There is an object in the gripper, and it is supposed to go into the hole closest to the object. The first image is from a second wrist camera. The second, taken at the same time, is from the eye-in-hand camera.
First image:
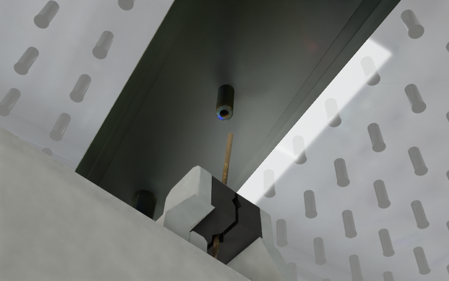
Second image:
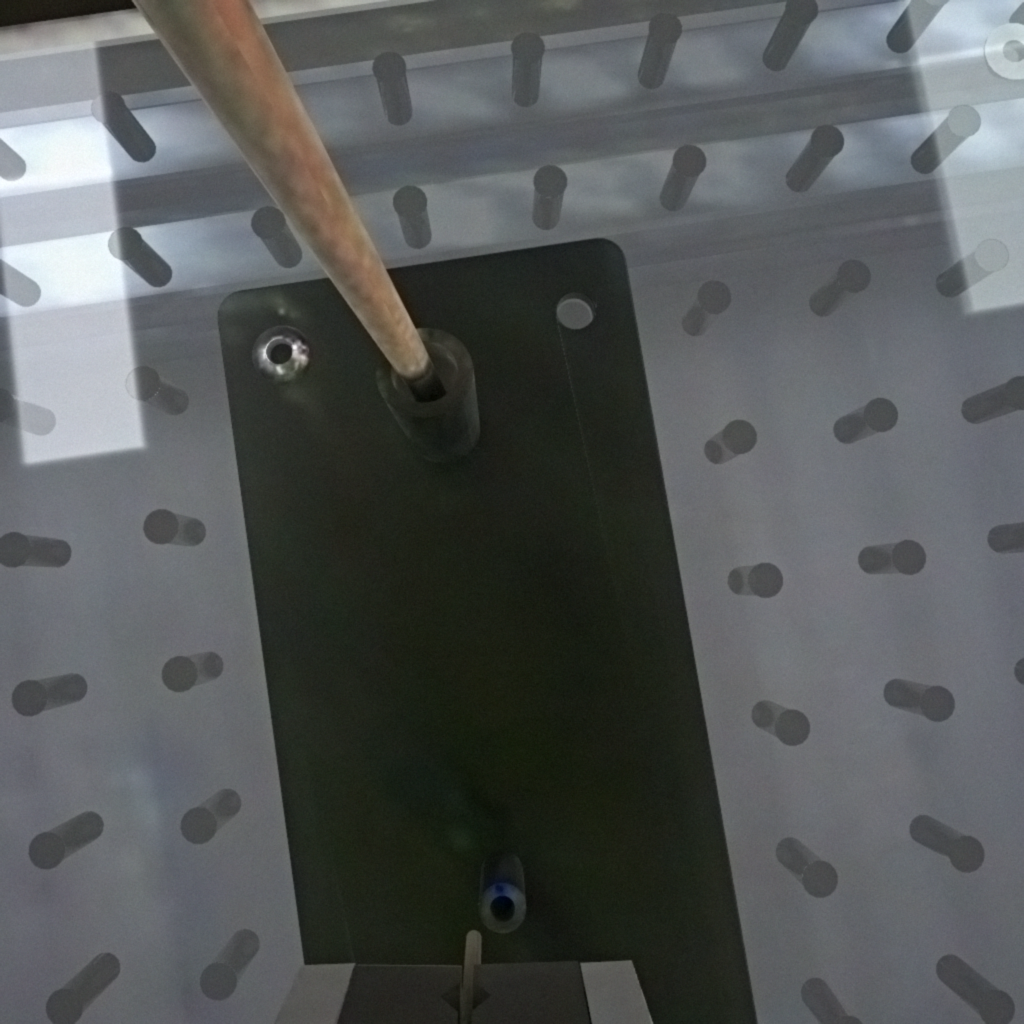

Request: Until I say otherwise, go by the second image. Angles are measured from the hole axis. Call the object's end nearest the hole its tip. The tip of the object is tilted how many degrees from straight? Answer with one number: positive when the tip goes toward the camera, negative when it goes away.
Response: -3°
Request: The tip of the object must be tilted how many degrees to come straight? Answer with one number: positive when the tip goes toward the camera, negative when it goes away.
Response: +3°
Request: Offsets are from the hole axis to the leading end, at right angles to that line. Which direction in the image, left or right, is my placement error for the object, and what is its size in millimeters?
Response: Left, 4 mm
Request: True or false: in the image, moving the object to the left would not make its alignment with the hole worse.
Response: False
